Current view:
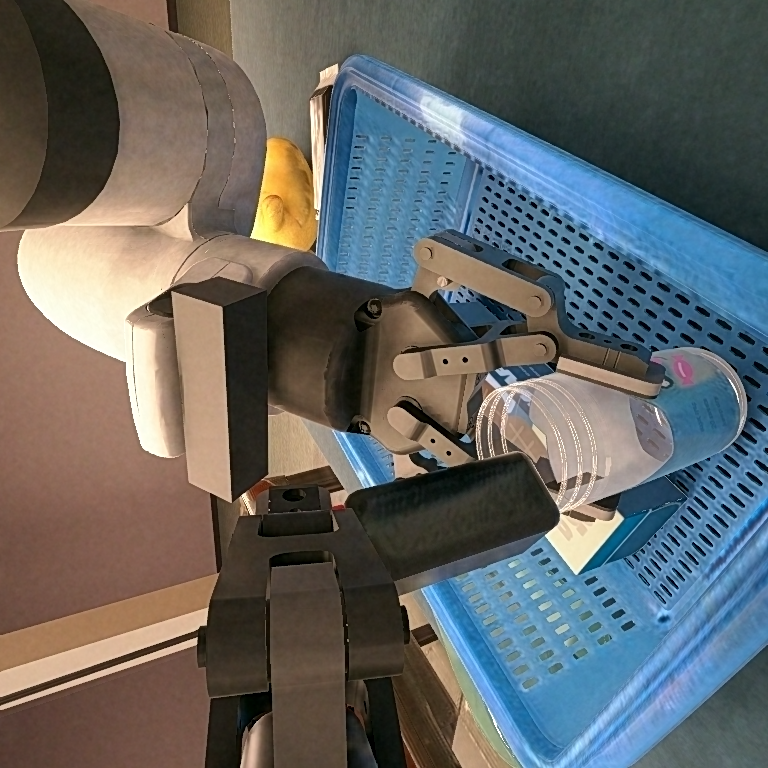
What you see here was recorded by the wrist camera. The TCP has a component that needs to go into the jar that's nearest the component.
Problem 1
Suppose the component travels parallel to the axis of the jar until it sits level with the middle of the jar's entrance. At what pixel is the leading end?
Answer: (532, 499)
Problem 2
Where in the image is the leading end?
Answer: (527, 500)
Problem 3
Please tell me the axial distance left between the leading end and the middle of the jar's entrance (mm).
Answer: 2 mm
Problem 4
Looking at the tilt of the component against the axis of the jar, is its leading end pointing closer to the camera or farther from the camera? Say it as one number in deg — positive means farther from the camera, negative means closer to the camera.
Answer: 0.4
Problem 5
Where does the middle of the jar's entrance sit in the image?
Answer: (515, 453)
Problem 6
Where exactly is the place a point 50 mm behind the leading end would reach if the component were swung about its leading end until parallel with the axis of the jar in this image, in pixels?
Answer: (410, 535)
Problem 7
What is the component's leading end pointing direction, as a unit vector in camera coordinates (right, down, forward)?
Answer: [0.89, -0.14, 0.43]
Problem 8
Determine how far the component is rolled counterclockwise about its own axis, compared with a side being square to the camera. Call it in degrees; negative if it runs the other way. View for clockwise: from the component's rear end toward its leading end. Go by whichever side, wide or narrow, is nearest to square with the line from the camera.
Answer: 16.5
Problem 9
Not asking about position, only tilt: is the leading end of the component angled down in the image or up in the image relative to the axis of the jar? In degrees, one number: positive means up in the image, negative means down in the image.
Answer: -0.2
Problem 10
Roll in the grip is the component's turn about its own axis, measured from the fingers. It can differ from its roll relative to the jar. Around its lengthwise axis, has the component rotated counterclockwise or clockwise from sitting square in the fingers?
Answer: clockwise
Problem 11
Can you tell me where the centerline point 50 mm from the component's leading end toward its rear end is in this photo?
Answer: (410, 535)
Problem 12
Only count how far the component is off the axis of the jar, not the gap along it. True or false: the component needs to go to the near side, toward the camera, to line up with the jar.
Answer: False
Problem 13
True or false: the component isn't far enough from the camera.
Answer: True
